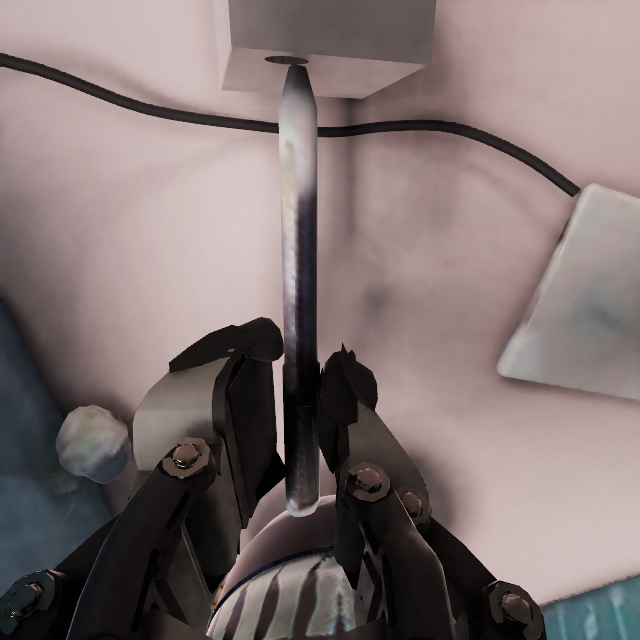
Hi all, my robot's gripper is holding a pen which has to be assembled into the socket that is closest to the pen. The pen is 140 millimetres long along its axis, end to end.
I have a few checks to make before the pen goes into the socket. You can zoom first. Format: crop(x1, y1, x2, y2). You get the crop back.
crop(190, 0, 410, 220)
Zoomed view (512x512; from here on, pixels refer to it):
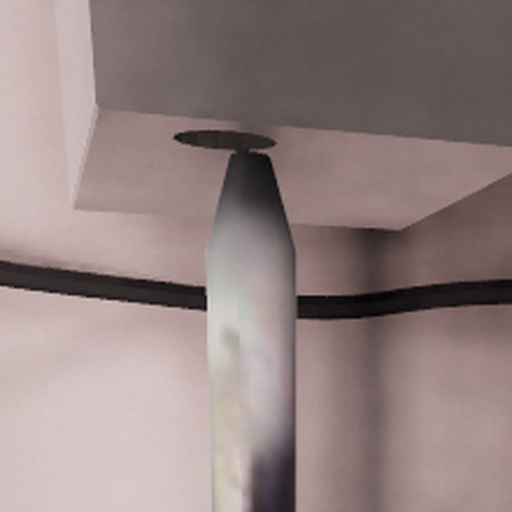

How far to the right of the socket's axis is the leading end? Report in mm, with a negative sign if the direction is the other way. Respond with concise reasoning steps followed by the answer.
Leading end at (250, 156), socket at (225, 140)
Gap along the axis ≈ 1.0 mm
Pushed straight in, it lands at (250, 145)
Its miss has a component of 24.6 px right
Scale that way ≈ 8.73 px/mm
Offset = 24.6 / 8.73 = 2.8 mm
=> 2.8

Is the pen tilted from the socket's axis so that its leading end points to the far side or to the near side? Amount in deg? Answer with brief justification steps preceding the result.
If it were straight, the pen would be seen about 76° from end-on
It's seen about 70° from end-on
Its back end leans 76 - 70 = 6° to the near side, so its leading end points to the far side
=> Far side, 6°
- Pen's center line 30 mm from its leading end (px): (254, 428)
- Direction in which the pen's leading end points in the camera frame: [0.00, -0.97, -0.23]
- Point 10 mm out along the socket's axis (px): (228, 240)
